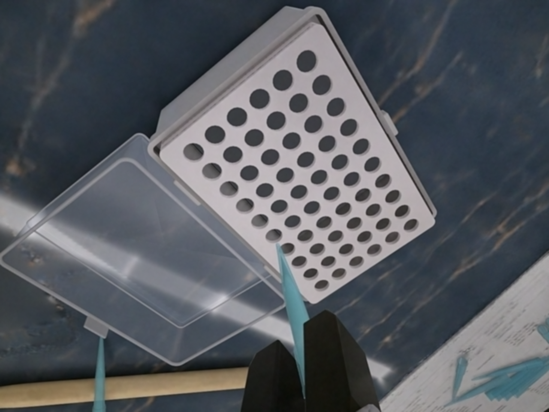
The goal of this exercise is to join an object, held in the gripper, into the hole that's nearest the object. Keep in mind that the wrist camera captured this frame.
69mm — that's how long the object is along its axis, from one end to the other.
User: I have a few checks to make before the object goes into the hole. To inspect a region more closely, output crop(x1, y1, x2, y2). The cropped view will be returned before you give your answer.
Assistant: crop(220, 200, 320, 300)
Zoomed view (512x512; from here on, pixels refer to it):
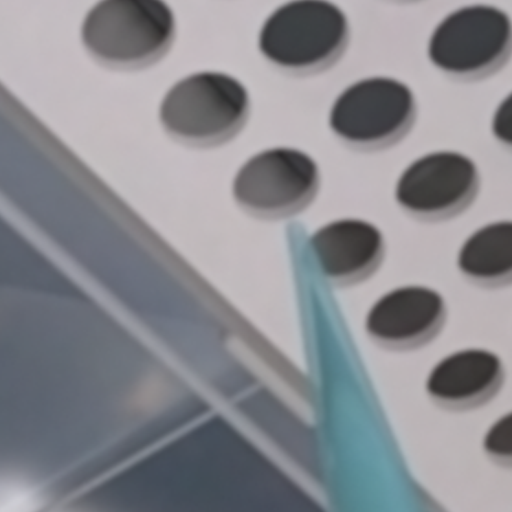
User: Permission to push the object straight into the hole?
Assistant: Not yet. Shift the object 1.8 mm away from the camera. Then push it straight in.
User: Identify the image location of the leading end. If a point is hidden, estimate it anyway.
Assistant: (294, 227)
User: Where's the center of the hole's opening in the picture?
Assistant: (277, 185)
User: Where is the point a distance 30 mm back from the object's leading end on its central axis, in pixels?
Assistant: (367, 481)
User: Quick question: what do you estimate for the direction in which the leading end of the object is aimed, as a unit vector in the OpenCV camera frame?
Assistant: [-0.16, -0.51, 0.85]
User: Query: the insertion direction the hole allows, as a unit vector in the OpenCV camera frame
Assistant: [-0.19, -0.50, 0.84]
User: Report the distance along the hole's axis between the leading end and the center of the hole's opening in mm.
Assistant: 8.6 mm
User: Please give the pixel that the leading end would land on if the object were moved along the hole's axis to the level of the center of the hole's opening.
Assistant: (275, 169)
